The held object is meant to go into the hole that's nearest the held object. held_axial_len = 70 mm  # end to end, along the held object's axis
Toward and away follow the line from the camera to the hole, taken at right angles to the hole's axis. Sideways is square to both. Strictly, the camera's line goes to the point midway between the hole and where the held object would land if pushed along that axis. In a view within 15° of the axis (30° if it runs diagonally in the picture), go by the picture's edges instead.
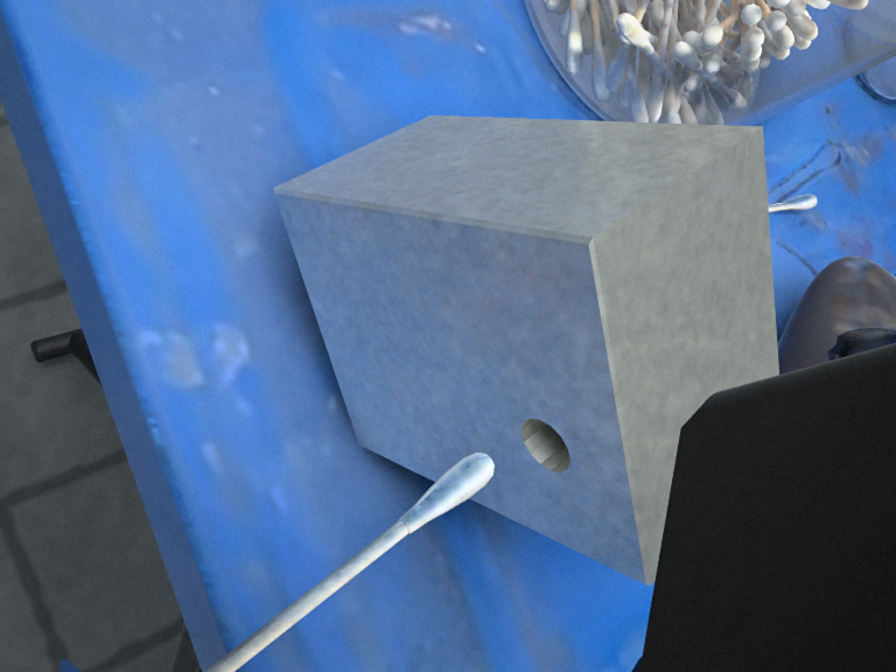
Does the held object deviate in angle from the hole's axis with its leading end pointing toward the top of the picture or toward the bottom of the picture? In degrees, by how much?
0°
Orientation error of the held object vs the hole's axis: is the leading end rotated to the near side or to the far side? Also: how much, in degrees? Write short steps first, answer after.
If it were straight, the held object would be seen about 61° from end-on
It's seen about 65° from end-on
Its tail end leans 65 - 61 = 4° to the far side, so its leading end points to the near side
=> 4° to the near side
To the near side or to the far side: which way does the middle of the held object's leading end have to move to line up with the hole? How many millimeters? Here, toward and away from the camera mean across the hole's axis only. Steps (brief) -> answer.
Leading end at (489, 459), hole at (545, 445)
Gap along the axis ≈ 11.4 mm
Pushed straight in, it lands at (545, 415)
Its miss has a component of 19.4 px to the near side
Scale that way ≈ 3.92 px/mm
Offset = 19.4 / 3.92 = 4.9 mm
=> 4.9 mm to the far side
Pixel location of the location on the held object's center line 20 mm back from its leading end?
(372, 552)
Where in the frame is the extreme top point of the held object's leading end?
(480, 447)
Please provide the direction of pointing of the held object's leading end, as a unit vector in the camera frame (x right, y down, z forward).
[0.73, -0.49, 0.47]
